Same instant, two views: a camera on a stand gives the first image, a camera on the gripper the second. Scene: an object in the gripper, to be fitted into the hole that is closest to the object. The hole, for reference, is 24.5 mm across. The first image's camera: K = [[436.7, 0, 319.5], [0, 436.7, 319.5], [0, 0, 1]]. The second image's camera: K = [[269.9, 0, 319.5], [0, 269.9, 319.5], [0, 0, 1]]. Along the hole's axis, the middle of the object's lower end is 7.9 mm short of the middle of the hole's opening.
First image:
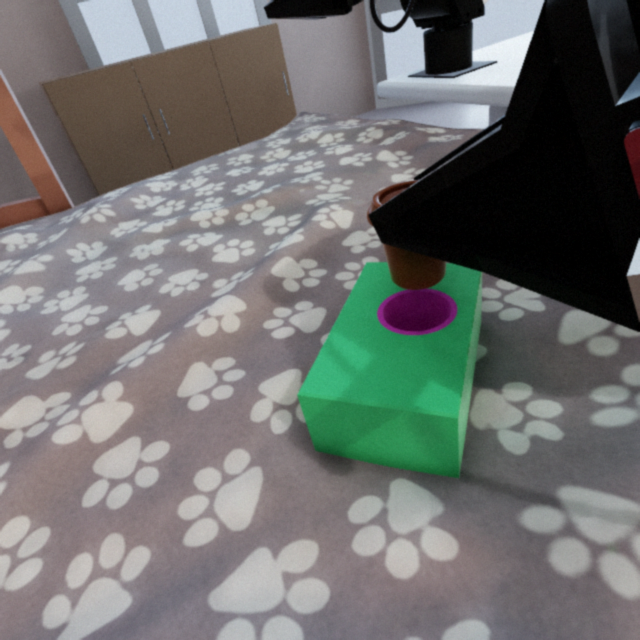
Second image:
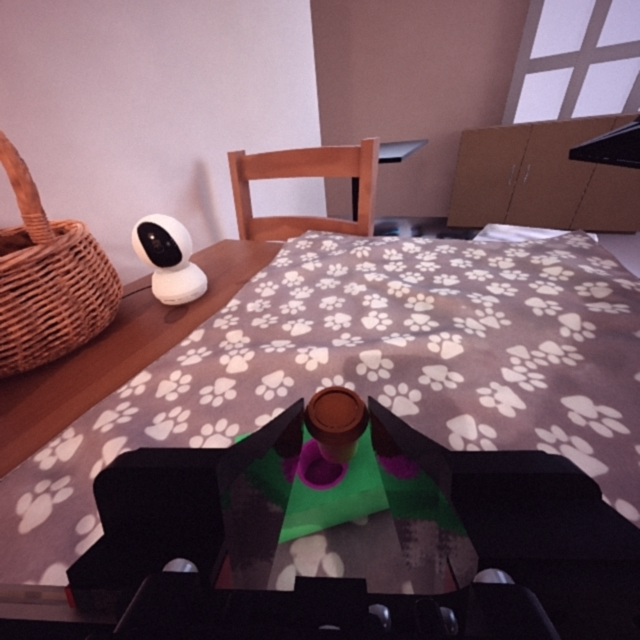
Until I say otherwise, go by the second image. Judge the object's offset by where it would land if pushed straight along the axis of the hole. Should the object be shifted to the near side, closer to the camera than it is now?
Yes
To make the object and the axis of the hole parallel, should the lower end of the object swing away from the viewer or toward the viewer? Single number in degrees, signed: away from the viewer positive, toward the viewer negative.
+1
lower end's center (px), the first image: [418, 277]
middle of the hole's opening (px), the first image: [416, 310]
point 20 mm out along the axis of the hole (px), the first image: [412, 263]
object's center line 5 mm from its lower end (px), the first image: [417, 265]
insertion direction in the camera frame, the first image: [0.19, 0.79, 0.58]
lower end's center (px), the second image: [338, 446]
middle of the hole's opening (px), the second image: [321, 460]
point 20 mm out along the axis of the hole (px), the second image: [318, 440]
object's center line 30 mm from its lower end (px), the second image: [335, 410]
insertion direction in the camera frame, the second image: [0.10, 0.81, 0.57]
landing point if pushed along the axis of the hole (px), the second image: [339, 454]
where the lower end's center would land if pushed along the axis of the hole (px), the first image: [419, 294]
